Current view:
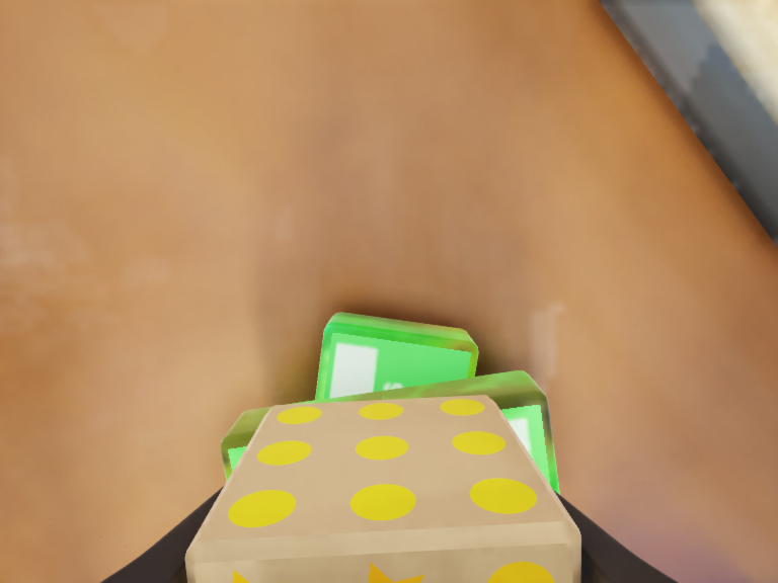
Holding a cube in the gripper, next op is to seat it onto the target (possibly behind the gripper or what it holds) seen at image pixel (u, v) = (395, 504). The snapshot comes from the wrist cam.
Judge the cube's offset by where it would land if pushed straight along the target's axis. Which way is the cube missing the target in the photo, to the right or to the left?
It's missing it to the left.
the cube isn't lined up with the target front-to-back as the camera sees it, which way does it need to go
back, away from the camera
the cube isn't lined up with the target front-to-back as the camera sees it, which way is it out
forward, toward the camera
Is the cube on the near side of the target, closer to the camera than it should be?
Yes
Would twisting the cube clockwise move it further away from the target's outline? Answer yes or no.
Yes
